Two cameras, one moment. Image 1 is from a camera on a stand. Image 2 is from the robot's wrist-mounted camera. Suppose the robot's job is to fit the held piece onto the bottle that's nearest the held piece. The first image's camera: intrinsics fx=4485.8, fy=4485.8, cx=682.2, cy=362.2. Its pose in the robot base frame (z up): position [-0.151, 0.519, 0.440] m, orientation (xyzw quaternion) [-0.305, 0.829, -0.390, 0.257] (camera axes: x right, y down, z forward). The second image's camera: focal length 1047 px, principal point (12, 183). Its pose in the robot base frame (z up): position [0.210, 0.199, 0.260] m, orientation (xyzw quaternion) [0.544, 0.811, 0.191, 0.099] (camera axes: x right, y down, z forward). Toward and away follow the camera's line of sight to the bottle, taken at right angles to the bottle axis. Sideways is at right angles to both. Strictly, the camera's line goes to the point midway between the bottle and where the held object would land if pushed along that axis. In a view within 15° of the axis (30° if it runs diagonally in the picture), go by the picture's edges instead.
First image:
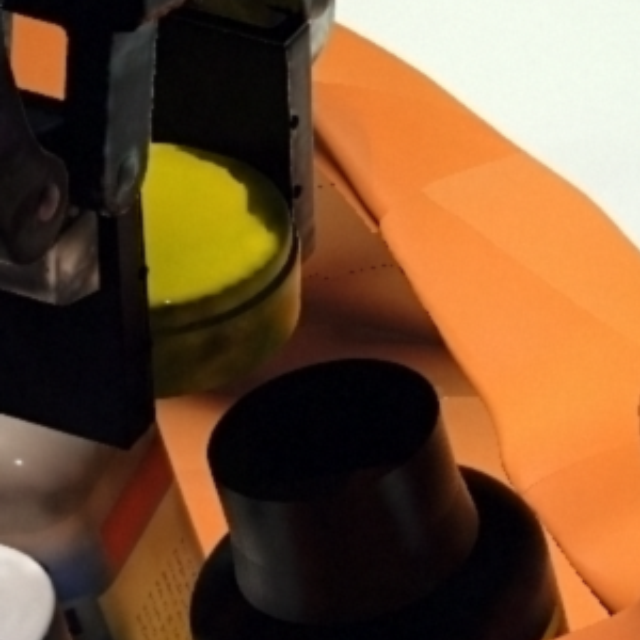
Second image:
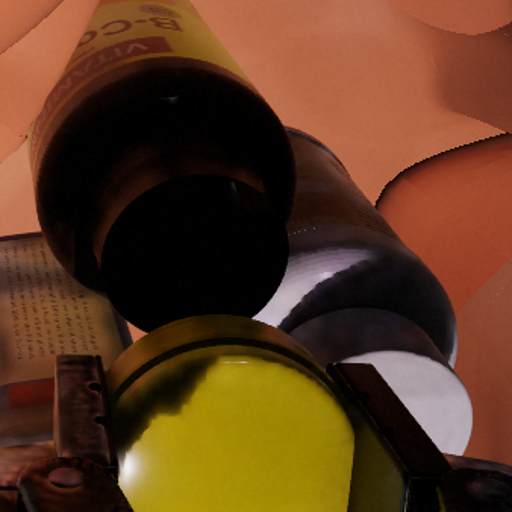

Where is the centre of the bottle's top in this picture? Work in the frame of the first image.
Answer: (322, 428)

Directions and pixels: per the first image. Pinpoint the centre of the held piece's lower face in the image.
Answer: (148, 311)

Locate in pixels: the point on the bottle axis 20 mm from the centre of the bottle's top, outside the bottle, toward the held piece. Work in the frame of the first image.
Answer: (286, 305)

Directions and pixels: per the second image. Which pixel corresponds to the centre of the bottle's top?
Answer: (195, 260)

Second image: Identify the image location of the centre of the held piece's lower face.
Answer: (212, 431)

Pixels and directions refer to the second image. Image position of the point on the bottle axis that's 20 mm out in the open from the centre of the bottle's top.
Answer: (222, 325)

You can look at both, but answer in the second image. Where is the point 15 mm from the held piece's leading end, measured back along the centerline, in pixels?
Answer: (230, 481)

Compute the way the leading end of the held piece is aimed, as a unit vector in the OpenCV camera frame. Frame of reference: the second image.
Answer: [0.02, -0.25, 0.97]

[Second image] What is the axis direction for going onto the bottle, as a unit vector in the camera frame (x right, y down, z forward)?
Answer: [-0.05, -0.42, 0.91]

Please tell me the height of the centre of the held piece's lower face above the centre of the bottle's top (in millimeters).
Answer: 17.6 mm

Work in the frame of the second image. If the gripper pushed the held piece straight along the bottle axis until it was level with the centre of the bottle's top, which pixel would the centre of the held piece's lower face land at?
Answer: (190, 367)

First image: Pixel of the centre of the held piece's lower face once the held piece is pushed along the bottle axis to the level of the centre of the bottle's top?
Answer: (181, 418)

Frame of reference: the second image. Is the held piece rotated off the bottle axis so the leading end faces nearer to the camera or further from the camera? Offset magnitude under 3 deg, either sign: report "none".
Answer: further

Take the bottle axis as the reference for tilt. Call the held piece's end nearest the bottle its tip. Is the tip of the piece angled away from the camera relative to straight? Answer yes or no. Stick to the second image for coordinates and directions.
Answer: yes

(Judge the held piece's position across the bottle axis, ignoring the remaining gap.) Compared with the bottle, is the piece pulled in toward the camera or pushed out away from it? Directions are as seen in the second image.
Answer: Pushed out

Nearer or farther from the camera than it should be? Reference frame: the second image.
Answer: farther

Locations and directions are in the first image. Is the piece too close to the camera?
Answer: No.

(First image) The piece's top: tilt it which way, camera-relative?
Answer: Away from the camera.

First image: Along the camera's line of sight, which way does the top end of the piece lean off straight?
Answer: Toward the camera

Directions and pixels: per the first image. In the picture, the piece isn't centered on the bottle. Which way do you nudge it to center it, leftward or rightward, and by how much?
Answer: Rightward, 17.4 mm

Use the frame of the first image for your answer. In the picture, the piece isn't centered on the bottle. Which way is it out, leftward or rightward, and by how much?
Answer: Leftward, 17.4 mm

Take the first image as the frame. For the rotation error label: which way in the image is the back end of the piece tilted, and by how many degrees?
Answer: Right, 10°
